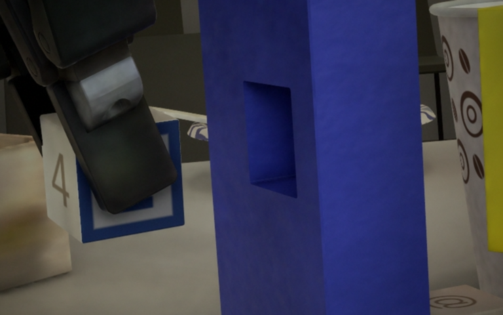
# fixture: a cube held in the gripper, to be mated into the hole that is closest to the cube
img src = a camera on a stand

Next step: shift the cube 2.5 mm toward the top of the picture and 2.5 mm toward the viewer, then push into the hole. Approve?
No. Roll the cube 5° anticlockwise, as seen from its rear end. Then make that move, and push it straight in.

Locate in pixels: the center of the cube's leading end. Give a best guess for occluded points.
(161, 161)

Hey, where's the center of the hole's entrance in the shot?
(269, 137)

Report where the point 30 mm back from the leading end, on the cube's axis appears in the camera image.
(59, 177)

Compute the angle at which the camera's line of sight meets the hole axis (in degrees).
65°

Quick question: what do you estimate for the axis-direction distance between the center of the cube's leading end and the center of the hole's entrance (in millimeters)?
33.1 mm

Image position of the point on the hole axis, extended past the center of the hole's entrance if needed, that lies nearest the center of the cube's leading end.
(163, 152)

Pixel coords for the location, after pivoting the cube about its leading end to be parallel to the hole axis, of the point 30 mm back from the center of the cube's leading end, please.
(59, 176)

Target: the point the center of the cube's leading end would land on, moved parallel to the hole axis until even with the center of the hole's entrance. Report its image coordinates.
(266, 147)

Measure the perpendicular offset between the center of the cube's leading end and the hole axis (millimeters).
3.5 mm

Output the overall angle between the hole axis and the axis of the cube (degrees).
1°
